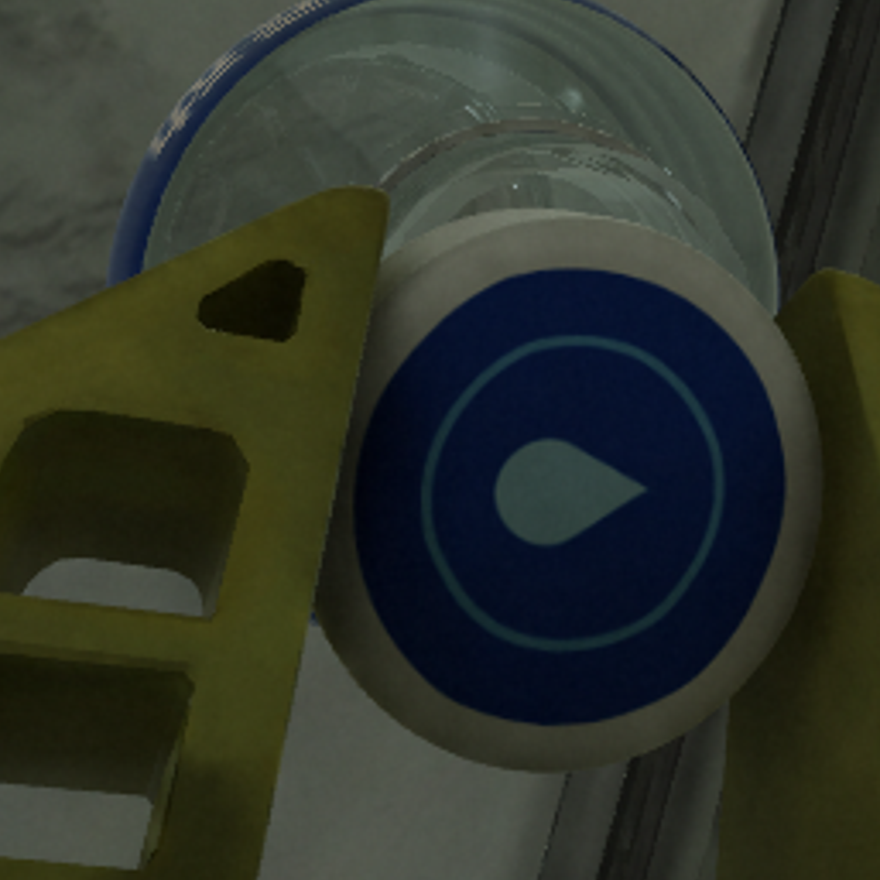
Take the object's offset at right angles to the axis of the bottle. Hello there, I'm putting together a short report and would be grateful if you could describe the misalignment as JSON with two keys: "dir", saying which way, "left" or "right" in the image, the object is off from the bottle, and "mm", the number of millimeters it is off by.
{"dir": "left", "mm": 3.2}
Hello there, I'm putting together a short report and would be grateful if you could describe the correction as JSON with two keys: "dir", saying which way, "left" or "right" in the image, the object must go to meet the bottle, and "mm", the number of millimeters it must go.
{"dir": "right", "mm": 3.2}
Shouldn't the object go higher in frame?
Yes
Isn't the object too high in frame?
No
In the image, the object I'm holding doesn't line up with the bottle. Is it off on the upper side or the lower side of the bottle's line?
lower
